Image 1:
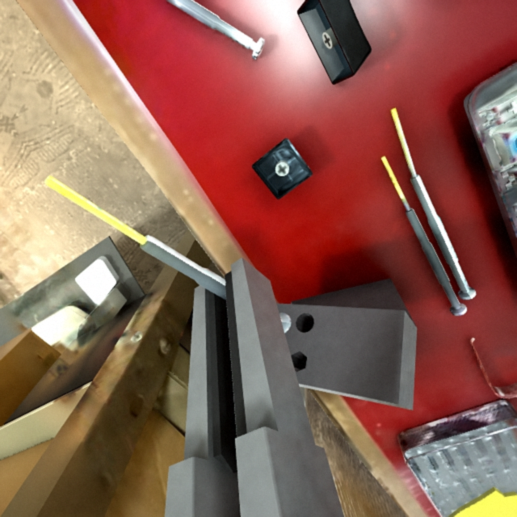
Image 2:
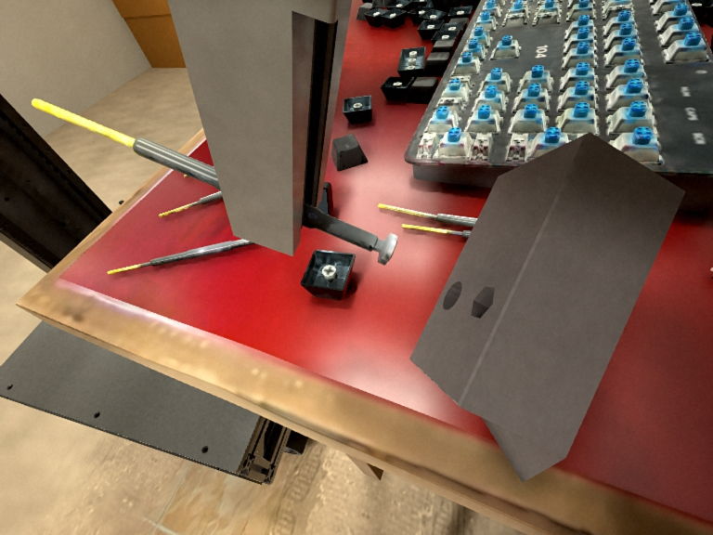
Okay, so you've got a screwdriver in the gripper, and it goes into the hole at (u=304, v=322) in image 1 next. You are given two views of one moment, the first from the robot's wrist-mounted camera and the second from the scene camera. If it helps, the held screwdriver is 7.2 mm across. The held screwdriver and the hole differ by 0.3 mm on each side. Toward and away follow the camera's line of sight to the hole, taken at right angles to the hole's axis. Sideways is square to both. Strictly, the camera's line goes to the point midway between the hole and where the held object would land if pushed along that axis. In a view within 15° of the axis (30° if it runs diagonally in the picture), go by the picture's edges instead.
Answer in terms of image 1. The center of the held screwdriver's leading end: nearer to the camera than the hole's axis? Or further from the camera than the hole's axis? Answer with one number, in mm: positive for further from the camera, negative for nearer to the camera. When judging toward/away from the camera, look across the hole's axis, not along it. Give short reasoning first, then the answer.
Image 1: leading end at (282, 324), hole at (304, 322)
Image 2: leading end at (392, 251), hole at (452, 295)
Let g be the gap along the axis, d the offset away from image 1's camera, and s the offset downward in image 1
s ≈ 4.5 mm
In image 1 it looks 6.0 mm out along the axis: 0.49 g + 0.87 d - 0.03 s = 6.0
In image 2 it looks 15.7 mm out along the axis: 0.92 g + 0.1 d - 0.37 s = 15.7
Solving: g = 19.3 mm, d = -3.8 mm
Final answer: -3.8

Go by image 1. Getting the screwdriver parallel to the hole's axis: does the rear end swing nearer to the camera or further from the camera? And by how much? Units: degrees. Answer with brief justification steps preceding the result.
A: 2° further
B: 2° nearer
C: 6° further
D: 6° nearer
Leading end at (282, 324)
50 mm back along its center line: (171, 256)
If it were straight, that would be at (179, 266)
The difference has a component of 12.6 px further from the camera
At about 2.6 px/mm, that's 12.6 / 2.6 = 4.8 mm
Its rear end leans asin(4.8 / 50) = 6° that way, so its leading end points nearer to the camera
Final answer: D
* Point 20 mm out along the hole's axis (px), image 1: (280, 307)
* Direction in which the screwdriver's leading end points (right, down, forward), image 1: [0.58, 0.45, 0.67]
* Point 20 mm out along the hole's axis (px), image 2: (380, 258)
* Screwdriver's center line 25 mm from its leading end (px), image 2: (286, 207)
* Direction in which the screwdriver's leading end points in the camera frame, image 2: [0.92, 0.38, 0.07]
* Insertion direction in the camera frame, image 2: [0.88, 0.45, 0.12]
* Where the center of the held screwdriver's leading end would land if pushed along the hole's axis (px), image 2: (466, 290)
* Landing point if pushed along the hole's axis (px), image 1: (306, 337)
